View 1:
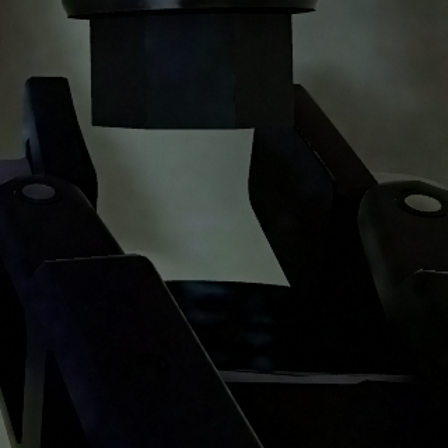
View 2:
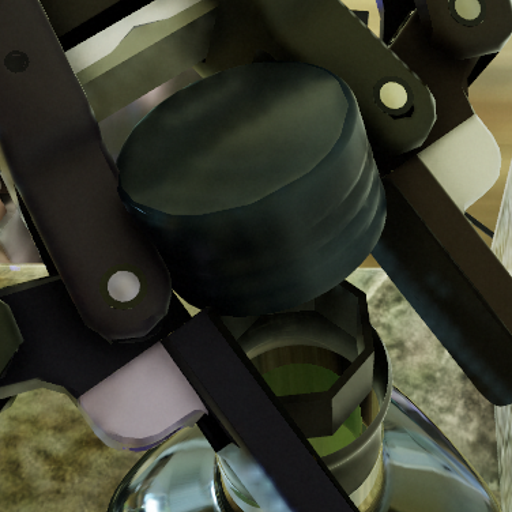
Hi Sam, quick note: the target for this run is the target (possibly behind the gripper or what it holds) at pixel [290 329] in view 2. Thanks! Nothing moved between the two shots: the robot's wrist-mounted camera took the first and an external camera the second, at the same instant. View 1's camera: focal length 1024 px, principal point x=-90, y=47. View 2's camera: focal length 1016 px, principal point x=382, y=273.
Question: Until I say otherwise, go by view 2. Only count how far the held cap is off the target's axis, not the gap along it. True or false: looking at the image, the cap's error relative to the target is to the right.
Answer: False
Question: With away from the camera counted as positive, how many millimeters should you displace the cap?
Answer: -3.4 mm
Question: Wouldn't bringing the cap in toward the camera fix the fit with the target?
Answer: Yes
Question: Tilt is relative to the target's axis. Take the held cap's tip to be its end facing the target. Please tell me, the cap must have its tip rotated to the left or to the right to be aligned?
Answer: To the left.
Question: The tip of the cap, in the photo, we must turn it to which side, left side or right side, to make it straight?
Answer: left
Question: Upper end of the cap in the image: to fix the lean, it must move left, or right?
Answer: right
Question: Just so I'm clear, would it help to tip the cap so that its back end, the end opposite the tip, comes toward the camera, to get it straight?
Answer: Yes
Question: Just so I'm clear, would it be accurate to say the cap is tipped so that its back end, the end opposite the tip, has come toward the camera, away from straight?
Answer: No
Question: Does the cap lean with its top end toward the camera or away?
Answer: away
